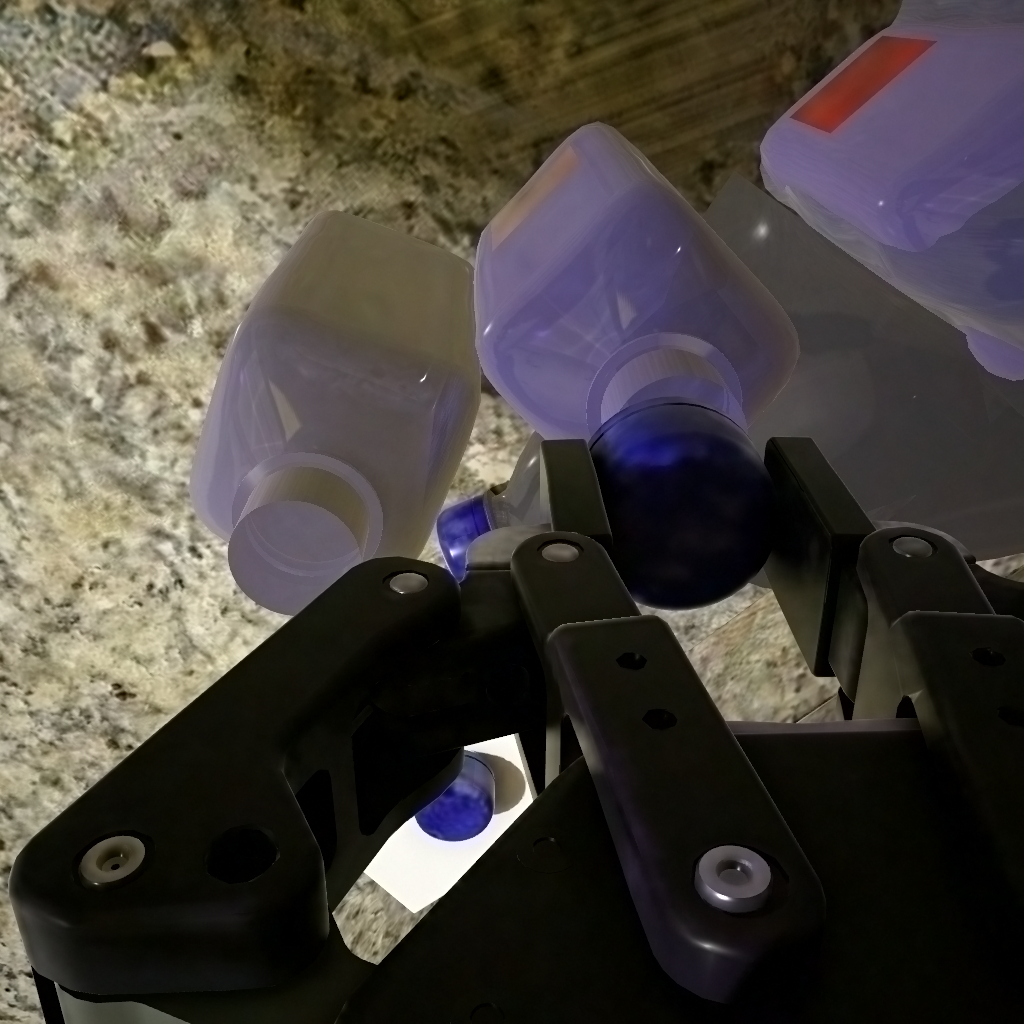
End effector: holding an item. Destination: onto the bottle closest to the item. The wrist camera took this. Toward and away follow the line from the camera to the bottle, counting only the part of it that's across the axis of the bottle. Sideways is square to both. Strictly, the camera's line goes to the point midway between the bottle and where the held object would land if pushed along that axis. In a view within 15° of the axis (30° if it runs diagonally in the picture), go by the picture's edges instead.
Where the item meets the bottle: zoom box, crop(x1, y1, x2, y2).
crop(500, 240, 850, 590)
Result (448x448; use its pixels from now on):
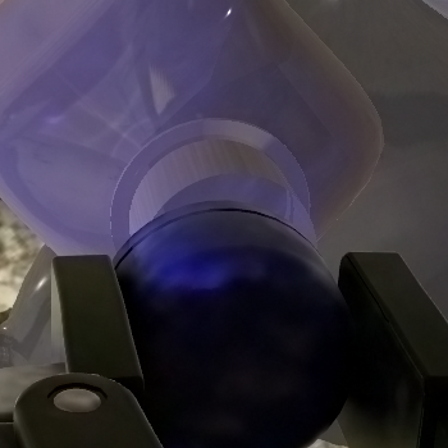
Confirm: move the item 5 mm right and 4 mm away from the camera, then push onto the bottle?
Yes. It's already straight, so go ahead.
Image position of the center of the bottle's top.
(228, 258)
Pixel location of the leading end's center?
(212, 310)
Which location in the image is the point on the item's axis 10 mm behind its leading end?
(225, 343)
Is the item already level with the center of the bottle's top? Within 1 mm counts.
No
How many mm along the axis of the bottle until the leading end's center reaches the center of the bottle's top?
22 mm
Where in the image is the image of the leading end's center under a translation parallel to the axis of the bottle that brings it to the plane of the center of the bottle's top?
(188, 246)
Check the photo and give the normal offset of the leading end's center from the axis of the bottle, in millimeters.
6
